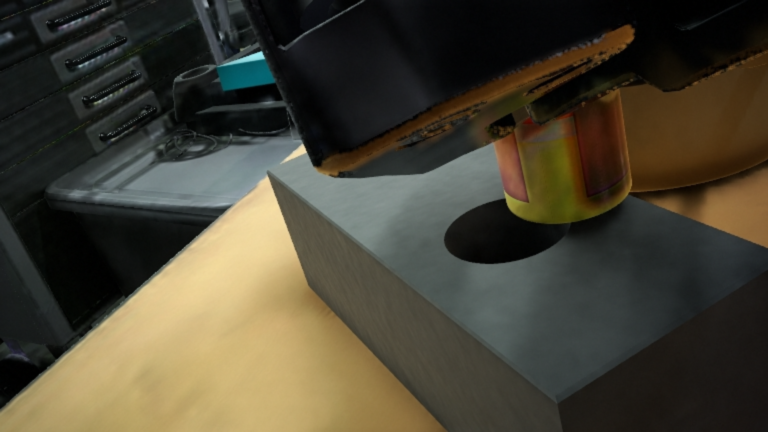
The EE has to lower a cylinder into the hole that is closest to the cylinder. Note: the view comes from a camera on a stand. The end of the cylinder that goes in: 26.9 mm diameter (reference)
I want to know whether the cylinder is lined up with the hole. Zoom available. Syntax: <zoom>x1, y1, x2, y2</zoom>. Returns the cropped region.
<zoom>358, 0, 768, 410</zoom>
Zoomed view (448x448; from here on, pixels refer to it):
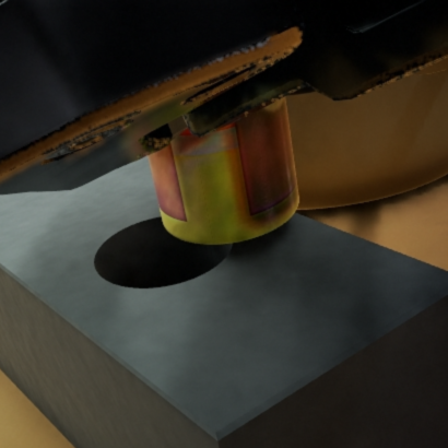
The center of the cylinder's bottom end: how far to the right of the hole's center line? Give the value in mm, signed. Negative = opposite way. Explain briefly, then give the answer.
Bottom at (229, 212), hole at (162, 249)
Gap along the axis ≈ 2.5 mm
Pushed straight in, it lands at (231, 222)
Its miss has a component of 73.3 px to the right
Scale that way ≈ 5.1 px/mm
Offset = 73.3 / 5.1 = 14.4 mm
Final answer: 14.4
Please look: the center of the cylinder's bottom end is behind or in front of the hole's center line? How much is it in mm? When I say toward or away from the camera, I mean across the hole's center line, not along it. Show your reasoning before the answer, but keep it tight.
Bottom at (229, 212), hole at (162, 249)
Gap along the axis ≈ 2.5 mm
Pushed straight in, it lands at (231, 222)
Its miss has a component of 13.7 px away from the viewer
Scale that way ≈ 2.46 px/mm
Offset = 13.7 / 2.46 = 5.6 mm
Final answer: behind, 5.6 mm
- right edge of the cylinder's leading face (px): (298, 198)
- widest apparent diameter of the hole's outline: 140 px
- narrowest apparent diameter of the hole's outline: 69 px
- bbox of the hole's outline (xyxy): [94, 214, 232, 288]
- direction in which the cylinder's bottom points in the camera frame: [0.27, 0.86, 0.44]
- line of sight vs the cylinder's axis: 62 degrees
